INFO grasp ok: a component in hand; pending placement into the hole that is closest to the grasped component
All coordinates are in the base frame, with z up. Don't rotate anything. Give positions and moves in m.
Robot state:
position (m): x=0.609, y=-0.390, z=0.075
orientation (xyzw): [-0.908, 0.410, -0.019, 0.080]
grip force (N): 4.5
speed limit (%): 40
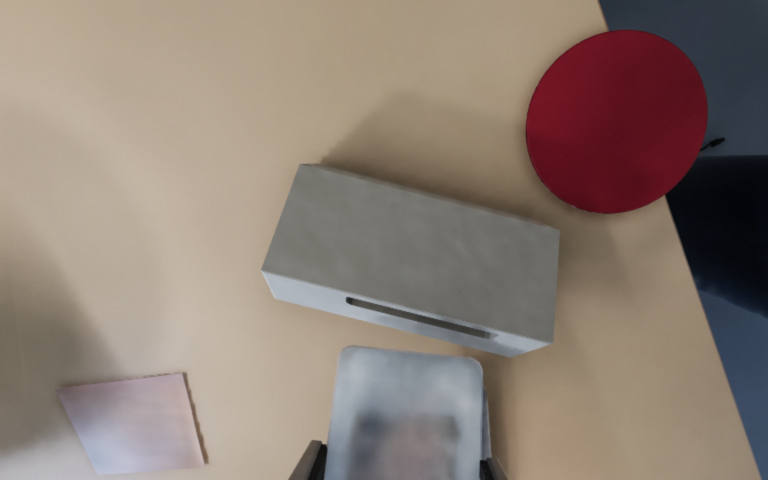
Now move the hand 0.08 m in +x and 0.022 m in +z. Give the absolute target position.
x=0.689, y=-0.390, z=0.097
